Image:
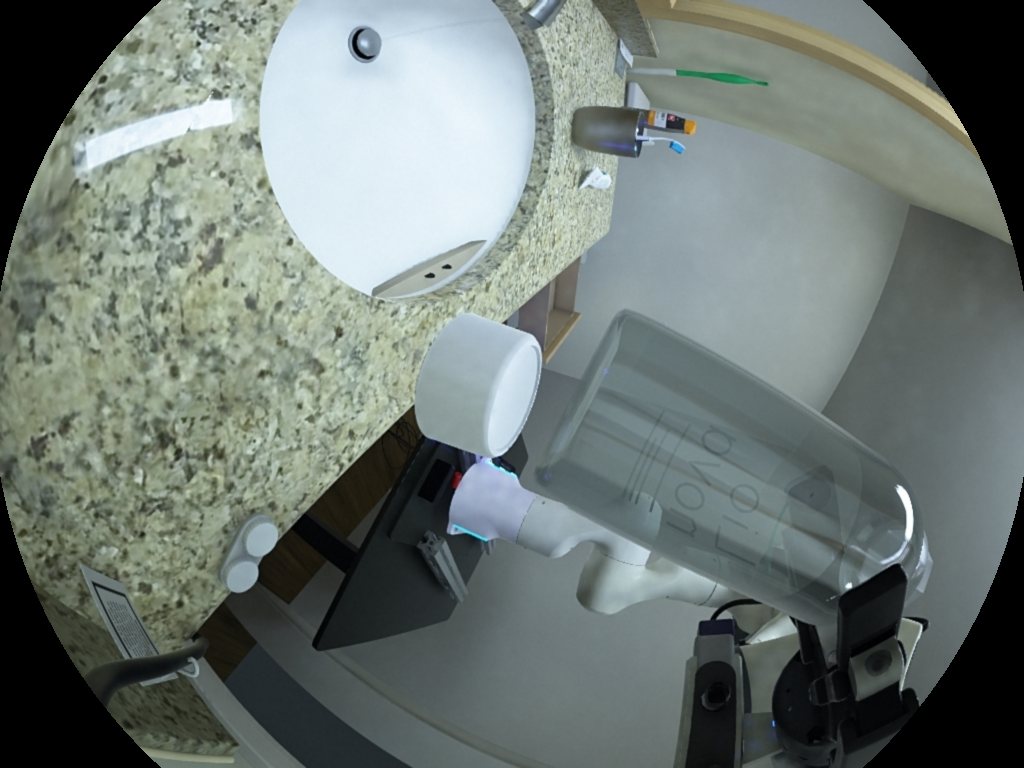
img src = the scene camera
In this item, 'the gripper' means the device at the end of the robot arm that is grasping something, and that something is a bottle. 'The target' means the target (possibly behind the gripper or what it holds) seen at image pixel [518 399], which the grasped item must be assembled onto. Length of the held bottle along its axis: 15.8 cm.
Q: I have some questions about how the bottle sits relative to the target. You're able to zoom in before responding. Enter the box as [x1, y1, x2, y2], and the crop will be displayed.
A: [330, 190, 900, 760]
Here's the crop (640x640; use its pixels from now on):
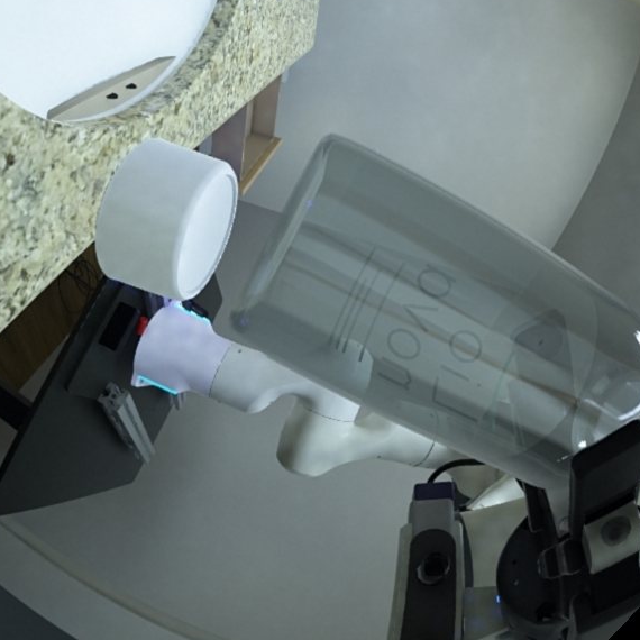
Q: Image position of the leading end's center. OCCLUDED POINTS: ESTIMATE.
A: [278, 230]
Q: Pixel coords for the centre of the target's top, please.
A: [211, 235]
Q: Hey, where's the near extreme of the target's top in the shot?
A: [185, 229]
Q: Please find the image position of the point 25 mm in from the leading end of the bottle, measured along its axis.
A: [366, 276]
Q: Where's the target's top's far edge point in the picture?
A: [229, 239]
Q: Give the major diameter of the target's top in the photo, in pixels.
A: 143
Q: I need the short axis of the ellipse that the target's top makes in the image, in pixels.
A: 44
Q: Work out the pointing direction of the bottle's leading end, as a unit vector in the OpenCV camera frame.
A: [-0.86, -0.46, 0.22]
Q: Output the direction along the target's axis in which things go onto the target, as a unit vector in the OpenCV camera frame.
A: [-0.90, -0.30, 0.33]
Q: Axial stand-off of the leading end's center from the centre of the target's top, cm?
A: 1.28 cm
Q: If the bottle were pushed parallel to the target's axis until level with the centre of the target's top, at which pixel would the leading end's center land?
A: [230, 214]
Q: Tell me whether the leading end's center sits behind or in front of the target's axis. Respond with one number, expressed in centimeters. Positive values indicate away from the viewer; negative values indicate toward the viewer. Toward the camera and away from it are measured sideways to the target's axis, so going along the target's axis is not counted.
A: 1.02
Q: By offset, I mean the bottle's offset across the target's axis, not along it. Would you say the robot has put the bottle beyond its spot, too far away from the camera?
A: Yes
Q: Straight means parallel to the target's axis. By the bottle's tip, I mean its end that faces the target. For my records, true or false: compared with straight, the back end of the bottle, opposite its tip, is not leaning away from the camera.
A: False
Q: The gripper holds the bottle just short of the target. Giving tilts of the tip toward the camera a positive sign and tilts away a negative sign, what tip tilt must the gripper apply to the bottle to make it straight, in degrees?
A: -6°
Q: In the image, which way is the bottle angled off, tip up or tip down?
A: Tip up
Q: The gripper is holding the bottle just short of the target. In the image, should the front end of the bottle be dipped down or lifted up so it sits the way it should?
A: down
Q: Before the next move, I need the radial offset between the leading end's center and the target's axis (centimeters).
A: 1.19
